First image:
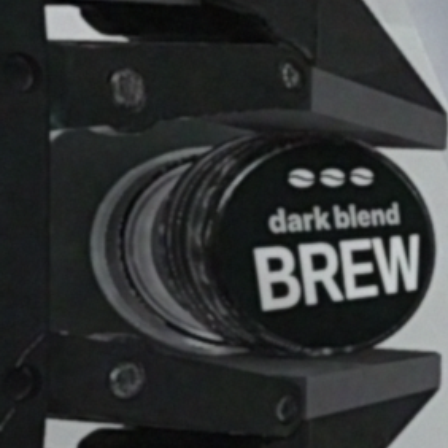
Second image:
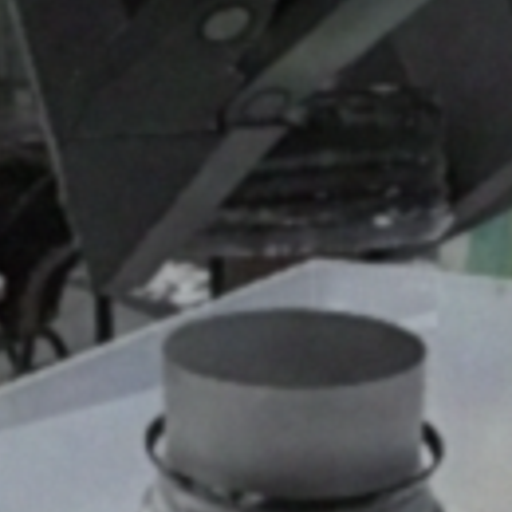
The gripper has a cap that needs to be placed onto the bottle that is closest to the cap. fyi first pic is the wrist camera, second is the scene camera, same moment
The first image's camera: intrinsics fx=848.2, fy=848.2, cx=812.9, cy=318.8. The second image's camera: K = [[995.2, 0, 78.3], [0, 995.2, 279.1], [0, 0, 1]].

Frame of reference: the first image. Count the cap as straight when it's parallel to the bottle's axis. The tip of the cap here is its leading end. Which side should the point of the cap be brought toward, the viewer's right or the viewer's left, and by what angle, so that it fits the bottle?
The viewer's right, 8°
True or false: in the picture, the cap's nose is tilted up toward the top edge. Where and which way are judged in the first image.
True
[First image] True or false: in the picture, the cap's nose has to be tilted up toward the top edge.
False
